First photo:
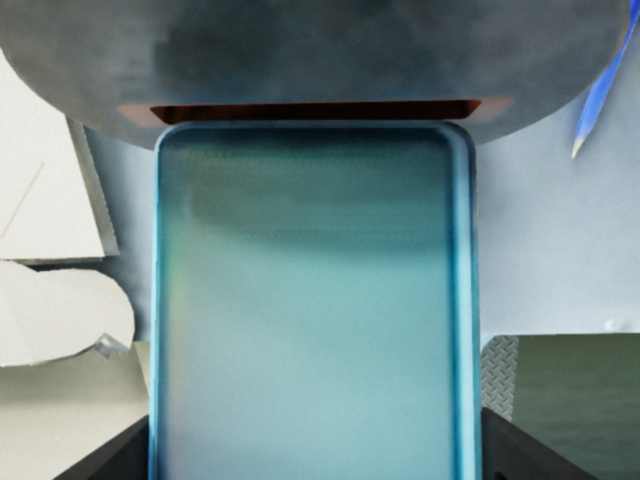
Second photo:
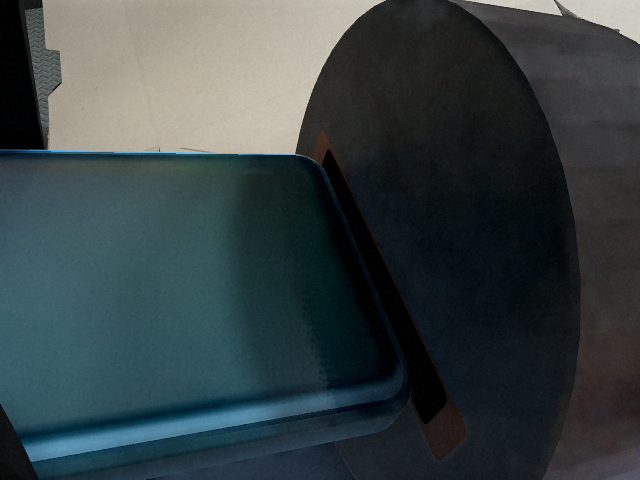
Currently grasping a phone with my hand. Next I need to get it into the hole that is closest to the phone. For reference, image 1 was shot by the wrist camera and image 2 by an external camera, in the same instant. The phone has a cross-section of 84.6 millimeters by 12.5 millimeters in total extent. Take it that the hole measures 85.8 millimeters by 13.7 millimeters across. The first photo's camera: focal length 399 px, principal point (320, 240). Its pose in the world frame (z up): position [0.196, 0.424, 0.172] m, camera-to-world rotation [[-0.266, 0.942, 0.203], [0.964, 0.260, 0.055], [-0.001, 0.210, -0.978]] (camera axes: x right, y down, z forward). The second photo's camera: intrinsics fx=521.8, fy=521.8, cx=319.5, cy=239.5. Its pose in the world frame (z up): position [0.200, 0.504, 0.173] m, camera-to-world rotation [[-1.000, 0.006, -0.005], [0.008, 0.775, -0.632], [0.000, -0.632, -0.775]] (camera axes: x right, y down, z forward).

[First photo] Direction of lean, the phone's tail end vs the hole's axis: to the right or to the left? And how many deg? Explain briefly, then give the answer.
Leading end at (315, 125)
50 mm back along its center line: (315, 309)
If it were straight, that would be at (318, 309)
The difference has a component of 3.1 px to the left
At about 3.74 px/mm, that's 3.1 / 3.74 = 0.8 mm
Its tail end leans asin(0.8 / 50) = 1° that way, so its leading end points to the right
So: 1° left
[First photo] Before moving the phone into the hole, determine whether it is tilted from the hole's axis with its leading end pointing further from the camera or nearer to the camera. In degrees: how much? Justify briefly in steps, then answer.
If it were straight, the phone would be seen about 71° from end-on
It's seen about 71° from end-on
Its tail end leans 71 - 71 = 0°
So: 0°
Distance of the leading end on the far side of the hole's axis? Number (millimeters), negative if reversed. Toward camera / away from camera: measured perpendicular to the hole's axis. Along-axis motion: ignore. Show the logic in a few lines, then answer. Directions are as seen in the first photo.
The first photo: leading end at (315, 125), hole at (315, 113)
The second photo: leading end at (357, 269), hole at (369, 265)
Let g be the gap along the axis, d the offset away from the first photo's camera, and s the offset to the right in the first photo
s ≈ -0.1 mm
In the first photo it looks 3.2 mm out along the axis: 0.93 g + 0.36 d = 3.2
In the second photo it looks 1.0 mm across the axis (down is positive): 0.6 d + 0.8 s = 1.0
Solving: g = 2.7 mm, d = 1.8 mm
So: 1.8
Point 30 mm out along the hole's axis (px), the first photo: (317, 223)
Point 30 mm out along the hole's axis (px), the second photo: (262, 273)
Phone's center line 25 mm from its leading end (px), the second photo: (269, 276)
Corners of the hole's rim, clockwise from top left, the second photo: (328, 145), (449, 400), (424, 427), (317, 178)
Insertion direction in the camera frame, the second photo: [0.92, -0.05, 0.39]
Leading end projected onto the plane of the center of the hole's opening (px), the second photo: (366, 269)
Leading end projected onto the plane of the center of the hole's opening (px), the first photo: (315, 115)
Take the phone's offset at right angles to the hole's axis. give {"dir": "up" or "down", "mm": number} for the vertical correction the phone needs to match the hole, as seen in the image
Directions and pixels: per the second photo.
{"dir": "up", "mm": 0.9}
